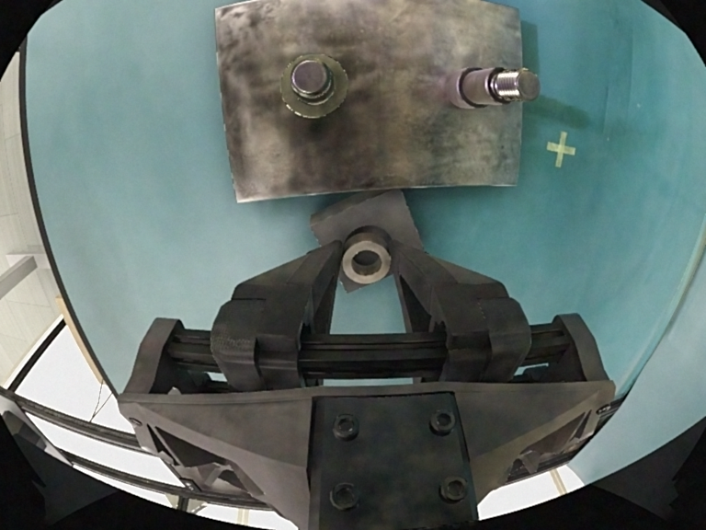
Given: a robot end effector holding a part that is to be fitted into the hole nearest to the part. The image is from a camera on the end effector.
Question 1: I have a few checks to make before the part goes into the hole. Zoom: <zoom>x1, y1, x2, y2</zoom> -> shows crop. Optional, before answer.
<zoom>320, 200, 430, 310</zoom>
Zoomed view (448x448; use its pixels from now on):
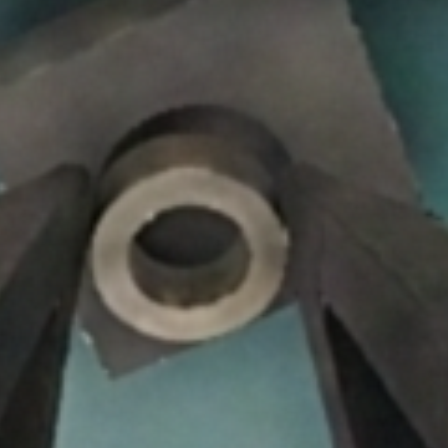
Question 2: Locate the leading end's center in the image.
(185, 218)
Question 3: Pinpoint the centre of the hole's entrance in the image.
(197, 200)
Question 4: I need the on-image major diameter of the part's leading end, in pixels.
189 px
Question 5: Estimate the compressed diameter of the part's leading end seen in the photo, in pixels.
165 px
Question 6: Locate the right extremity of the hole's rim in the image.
(296, 174)
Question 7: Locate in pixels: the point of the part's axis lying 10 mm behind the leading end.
(189, 257)
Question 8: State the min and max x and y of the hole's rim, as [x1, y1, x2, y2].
[94, 104, 297, 290]
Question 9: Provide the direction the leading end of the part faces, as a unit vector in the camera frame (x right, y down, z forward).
[-0.01, -0.51, 0.86]
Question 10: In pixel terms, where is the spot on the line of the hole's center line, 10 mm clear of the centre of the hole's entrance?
(206, 233)
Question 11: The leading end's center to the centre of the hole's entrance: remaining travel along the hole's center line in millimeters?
6 mm
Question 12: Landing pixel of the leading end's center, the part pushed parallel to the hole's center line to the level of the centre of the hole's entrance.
(181, 200)
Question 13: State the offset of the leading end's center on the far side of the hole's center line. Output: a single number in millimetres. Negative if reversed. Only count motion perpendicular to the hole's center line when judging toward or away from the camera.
-1
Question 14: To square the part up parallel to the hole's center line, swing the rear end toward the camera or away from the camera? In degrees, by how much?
toward, 1.5 degrees
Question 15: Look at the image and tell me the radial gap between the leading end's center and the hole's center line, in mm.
2 mm
